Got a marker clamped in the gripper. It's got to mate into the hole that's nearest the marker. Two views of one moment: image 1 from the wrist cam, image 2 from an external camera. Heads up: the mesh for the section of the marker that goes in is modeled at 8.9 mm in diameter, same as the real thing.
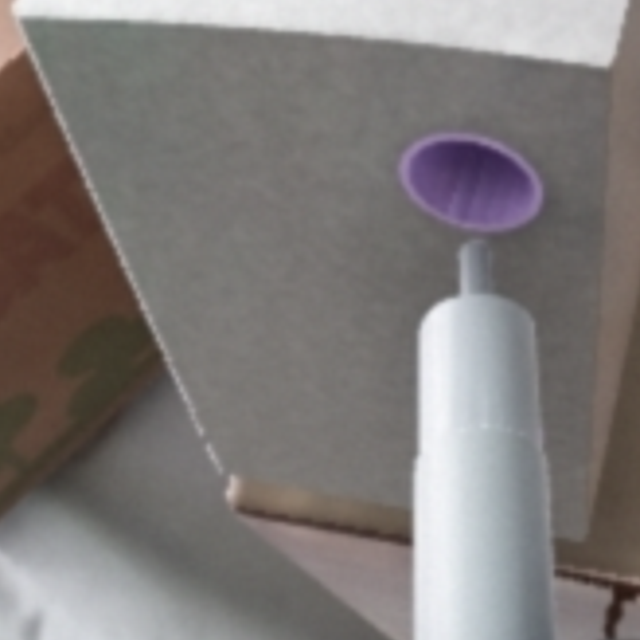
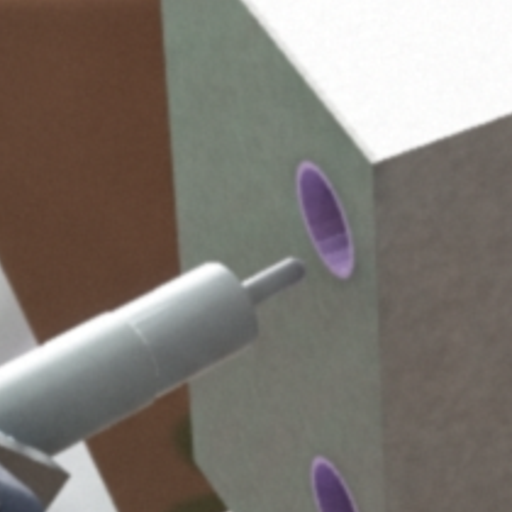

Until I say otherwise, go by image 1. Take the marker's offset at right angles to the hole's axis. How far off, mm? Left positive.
-1.8 mm

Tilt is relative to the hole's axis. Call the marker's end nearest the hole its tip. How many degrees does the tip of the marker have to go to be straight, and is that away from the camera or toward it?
9°, toward the camera

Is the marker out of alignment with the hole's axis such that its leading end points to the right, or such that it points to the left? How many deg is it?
13° left

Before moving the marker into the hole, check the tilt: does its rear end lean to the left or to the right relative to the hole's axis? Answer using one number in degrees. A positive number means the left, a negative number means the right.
-13

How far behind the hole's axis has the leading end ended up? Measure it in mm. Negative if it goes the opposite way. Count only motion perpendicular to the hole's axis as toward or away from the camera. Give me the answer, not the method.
3.7

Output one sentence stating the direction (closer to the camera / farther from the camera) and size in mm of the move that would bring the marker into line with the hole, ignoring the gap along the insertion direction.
Move it 3.7 mm closer to the camera.
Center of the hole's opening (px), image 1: (470, 183)
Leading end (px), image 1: (475, 243)
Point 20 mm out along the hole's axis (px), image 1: (408, 386)
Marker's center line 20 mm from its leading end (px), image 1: (481, 441)
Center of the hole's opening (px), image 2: (324, 219)
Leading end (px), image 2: (302, 266)
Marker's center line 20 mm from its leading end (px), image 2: (142, 351)
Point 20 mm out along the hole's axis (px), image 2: (136, 288)
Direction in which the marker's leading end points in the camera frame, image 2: [0.72, -0.39, 0.57]
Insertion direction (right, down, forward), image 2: [0.88, -0.32, 0.36]
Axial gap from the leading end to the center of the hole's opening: 3.0 mm
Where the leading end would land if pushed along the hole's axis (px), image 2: (330, 256)
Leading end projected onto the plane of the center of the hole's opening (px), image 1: (483, 216)
